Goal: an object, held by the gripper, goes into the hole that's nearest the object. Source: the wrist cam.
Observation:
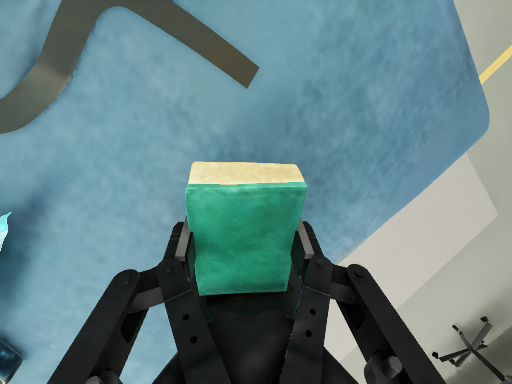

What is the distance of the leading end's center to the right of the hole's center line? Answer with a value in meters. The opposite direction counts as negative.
-0.005

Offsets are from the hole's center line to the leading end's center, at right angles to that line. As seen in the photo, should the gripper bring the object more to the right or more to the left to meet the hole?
It should bring it more to the right.

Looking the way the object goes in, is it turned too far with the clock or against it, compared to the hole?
With it

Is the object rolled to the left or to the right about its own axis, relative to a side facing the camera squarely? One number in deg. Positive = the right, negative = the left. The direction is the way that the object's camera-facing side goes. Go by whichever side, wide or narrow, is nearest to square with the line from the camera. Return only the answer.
4

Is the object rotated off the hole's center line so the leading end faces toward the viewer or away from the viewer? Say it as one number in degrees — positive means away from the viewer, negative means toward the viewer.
13

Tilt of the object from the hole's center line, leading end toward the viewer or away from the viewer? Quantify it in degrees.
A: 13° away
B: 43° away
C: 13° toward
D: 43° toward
A

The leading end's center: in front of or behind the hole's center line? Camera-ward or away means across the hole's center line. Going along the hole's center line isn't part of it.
behind

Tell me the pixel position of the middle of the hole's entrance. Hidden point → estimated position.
(248, 284)

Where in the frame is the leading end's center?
(242, 279)

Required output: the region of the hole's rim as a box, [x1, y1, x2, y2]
[204, 267, 294, 306]

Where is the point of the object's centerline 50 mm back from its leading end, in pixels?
(243, 236)

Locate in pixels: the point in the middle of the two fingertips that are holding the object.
(243, 224)

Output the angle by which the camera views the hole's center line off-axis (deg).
46°

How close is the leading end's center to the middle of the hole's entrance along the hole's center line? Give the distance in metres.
0.003 m

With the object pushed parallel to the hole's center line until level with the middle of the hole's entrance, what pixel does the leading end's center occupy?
(242, 282)
